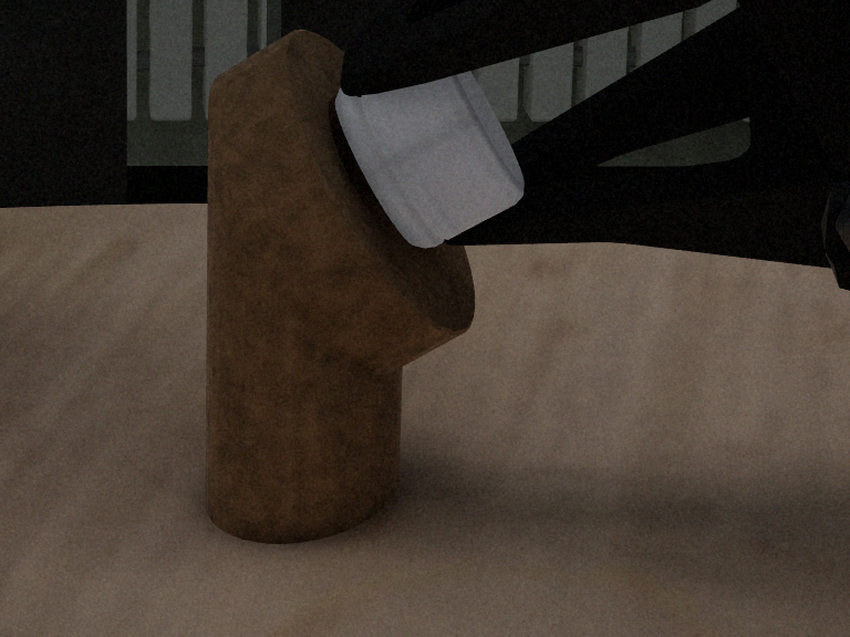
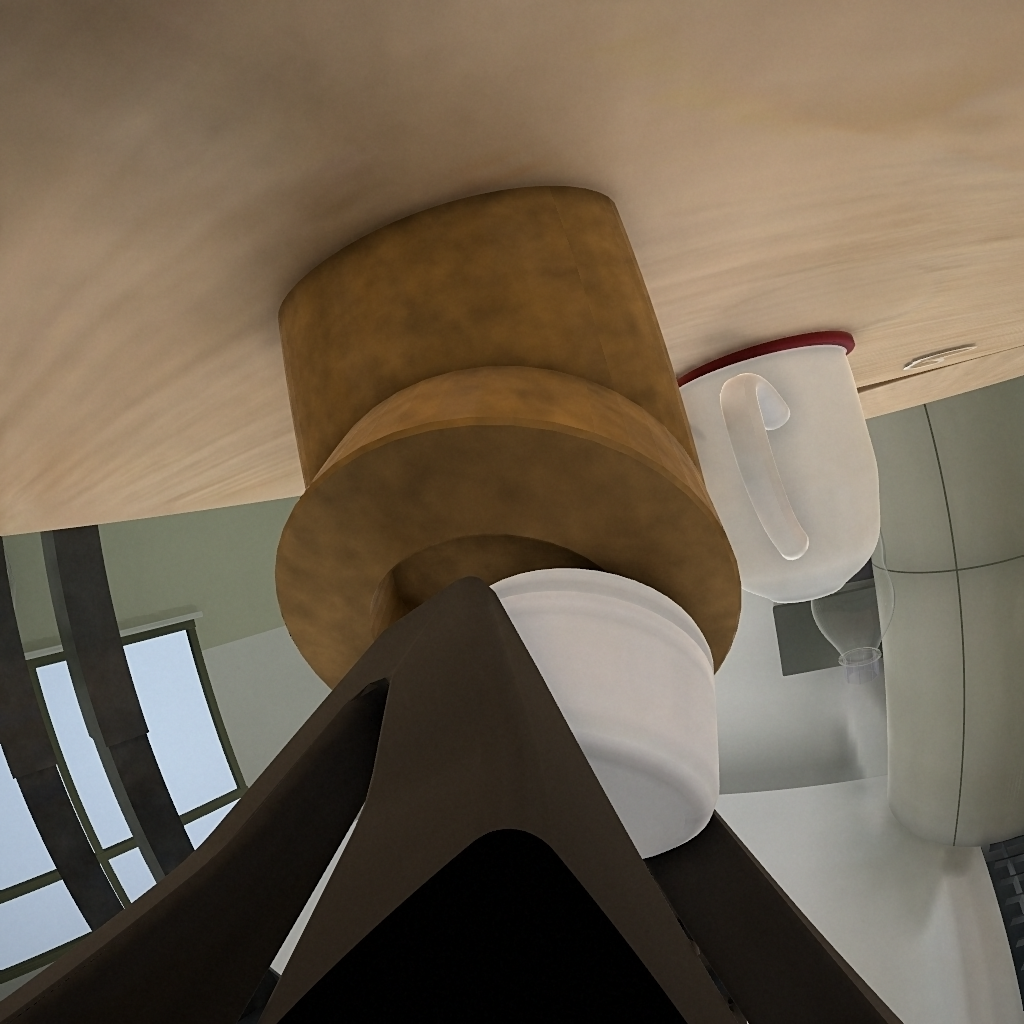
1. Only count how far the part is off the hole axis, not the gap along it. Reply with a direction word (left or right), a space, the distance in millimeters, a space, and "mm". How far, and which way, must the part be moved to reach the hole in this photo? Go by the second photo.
left 10 mm
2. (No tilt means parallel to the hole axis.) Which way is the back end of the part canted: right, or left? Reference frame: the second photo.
It's canted left.
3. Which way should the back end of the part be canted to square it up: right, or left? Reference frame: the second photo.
It should be canted right.
